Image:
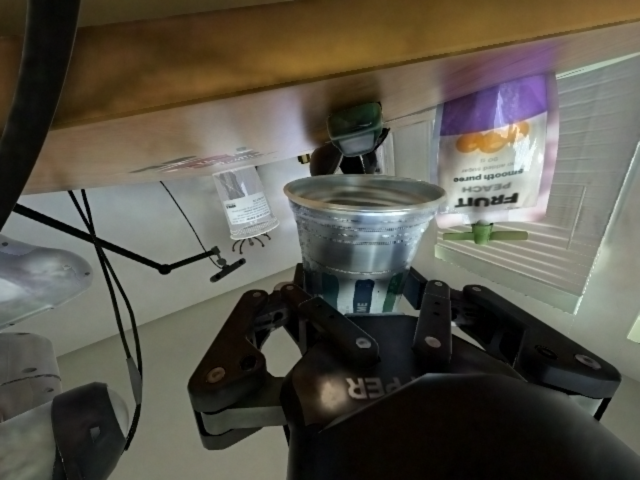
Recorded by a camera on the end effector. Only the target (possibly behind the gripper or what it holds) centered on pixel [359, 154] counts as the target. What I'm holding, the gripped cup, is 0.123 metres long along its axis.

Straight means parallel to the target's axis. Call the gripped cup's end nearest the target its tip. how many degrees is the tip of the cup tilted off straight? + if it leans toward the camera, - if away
+2°
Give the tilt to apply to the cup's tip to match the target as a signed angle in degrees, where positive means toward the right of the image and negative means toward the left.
-13°
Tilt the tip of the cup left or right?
Left
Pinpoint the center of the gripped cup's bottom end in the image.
[360, 184]
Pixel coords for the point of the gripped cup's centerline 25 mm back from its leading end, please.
[356, 221]
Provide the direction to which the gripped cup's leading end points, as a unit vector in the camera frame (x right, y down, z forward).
[0.00, -0.89, -0.45]
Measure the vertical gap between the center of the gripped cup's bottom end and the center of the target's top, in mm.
17.3
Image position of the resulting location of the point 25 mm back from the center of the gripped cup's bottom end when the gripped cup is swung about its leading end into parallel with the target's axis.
[365, 221]
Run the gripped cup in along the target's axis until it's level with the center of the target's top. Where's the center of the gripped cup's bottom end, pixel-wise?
[356, 155]
